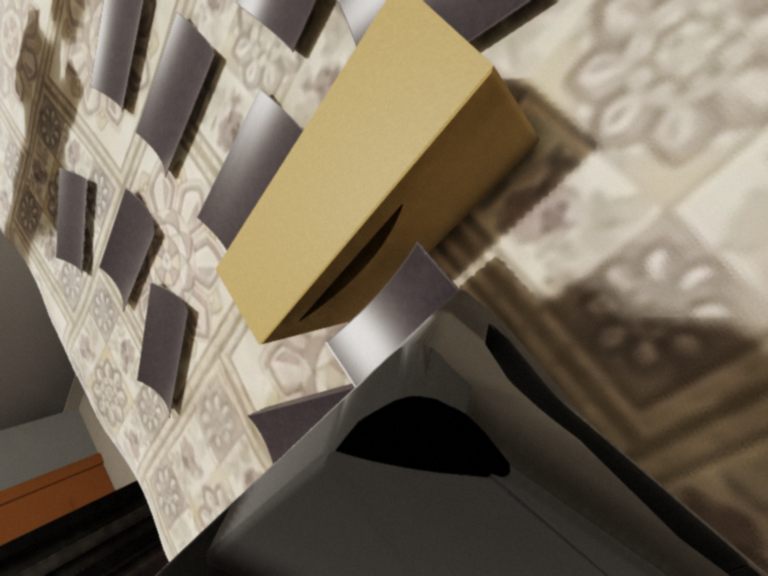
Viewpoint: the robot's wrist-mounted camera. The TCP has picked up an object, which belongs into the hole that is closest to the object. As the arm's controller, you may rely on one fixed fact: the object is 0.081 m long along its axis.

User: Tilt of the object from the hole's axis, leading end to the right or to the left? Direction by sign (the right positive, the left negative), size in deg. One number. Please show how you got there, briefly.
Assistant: Leading end at [372, 295]
10 mm back along its center line: [390, 320]
If it were straight, that would be at [390, 320]
The difference has a component of 0.5 px to the right
At about 3.22 px/mm, that's 0.5 / 3.22 = 0.2 mm
Its rear end leans asin(0.2 / 10) = 1° that way, so its leading end points to the left
Final answer: -1

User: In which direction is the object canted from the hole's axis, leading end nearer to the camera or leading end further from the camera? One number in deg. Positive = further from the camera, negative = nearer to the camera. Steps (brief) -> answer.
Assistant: If it were straight, the object would be seen about 73° from end-on
It's seen about 71° from end-on
Its rear end leans 73 - 71 = 2° nearer to the camera, so its leading end points further from the camera
Final answer: 2

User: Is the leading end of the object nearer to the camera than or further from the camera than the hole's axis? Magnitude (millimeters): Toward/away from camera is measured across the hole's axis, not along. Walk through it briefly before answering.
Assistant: Leading end at [372, 295], hole at [354, 268]
Gap along the axis ≈ 8.5 mm
Pushed straight in, it lands at [357, 275]
Its miss has a component of 7.2 px further from the camera
Scale that way ≈ 1.14 px/mm
Offset = 7.2 / 1.14 = 6.3 mm
Final answer: 6.3 mm further

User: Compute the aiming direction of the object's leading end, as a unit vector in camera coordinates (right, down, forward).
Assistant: [-0.58, -0.75, 0.32]

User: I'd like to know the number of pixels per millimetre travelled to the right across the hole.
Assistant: 3.2
